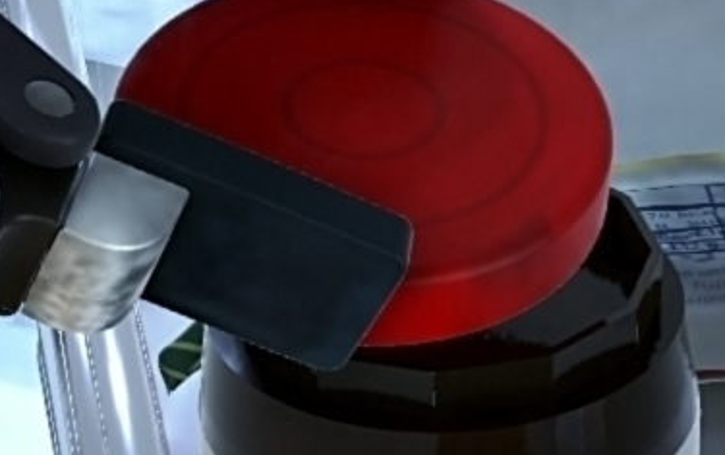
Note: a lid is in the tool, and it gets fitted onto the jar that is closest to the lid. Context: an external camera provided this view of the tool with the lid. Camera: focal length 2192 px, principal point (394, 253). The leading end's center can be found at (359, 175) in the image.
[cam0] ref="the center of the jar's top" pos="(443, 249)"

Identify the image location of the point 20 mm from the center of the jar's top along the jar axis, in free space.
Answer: (439, 115)
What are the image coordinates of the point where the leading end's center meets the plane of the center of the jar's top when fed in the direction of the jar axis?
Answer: (363, 252)
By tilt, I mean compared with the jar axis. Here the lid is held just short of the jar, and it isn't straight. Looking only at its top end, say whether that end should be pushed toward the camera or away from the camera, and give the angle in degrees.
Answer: Away from the camera, 11°
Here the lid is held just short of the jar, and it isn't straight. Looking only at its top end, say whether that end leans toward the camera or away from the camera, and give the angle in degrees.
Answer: Toward the camera, 11°
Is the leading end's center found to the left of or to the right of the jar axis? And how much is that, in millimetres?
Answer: 10 mm left
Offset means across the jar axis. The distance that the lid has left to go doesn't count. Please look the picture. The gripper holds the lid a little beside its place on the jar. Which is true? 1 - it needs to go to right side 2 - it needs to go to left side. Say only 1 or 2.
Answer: 1
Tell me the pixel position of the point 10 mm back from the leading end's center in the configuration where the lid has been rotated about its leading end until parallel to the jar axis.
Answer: (356, 106)
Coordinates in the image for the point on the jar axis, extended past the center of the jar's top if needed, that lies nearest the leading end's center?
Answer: (440, 172)
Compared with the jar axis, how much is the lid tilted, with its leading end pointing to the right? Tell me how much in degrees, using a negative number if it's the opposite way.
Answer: -5
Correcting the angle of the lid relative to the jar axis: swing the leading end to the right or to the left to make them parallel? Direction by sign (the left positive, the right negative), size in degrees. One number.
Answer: -5
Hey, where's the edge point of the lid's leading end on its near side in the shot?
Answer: (358, 349)
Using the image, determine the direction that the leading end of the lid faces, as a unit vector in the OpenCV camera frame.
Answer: [-0.06, 0.74, 0.67]
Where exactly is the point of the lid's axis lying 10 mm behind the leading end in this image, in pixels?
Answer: (363, 114)
